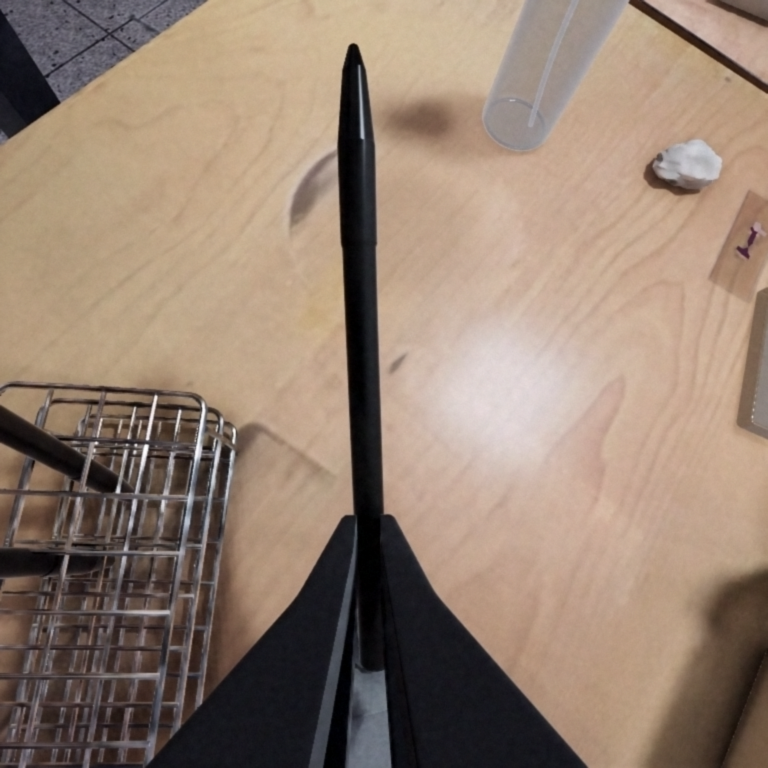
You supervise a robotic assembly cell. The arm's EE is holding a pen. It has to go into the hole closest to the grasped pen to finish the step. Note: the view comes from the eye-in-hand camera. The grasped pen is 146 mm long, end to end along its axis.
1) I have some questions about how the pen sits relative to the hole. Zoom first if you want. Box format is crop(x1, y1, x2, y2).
crop(280, 540, 480, 740)
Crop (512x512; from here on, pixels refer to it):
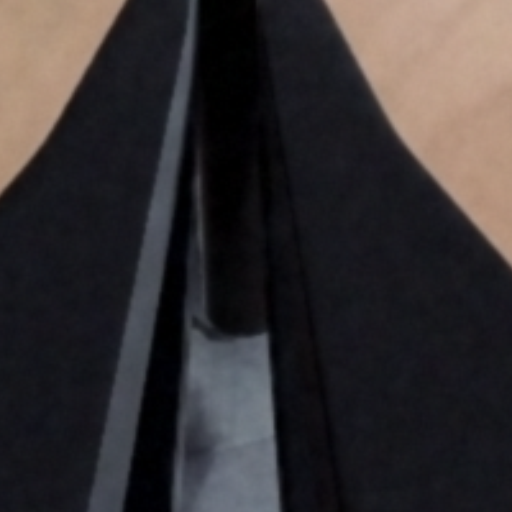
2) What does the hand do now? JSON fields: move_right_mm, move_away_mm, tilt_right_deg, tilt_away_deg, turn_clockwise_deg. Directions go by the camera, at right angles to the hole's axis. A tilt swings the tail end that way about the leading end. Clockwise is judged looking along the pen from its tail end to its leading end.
{"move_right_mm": -1.2, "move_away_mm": 4.3, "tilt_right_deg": 13, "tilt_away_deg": -3, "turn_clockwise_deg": 0}
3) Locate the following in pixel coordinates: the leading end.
[240, 309]
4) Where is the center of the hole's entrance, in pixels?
[234, 287]
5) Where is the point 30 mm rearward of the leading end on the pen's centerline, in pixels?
[232, 40]
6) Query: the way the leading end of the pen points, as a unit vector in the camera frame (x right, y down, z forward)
[0.02, 0.99, 0.16]
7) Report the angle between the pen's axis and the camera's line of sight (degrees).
49°
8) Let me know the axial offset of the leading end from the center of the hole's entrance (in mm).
2 mm
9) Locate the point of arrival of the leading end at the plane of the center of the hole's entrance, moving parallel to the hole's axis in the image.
[237, 324]
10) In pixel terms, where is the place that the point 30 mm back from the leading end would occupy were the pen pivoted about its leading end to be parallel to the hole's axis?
[298, 62]
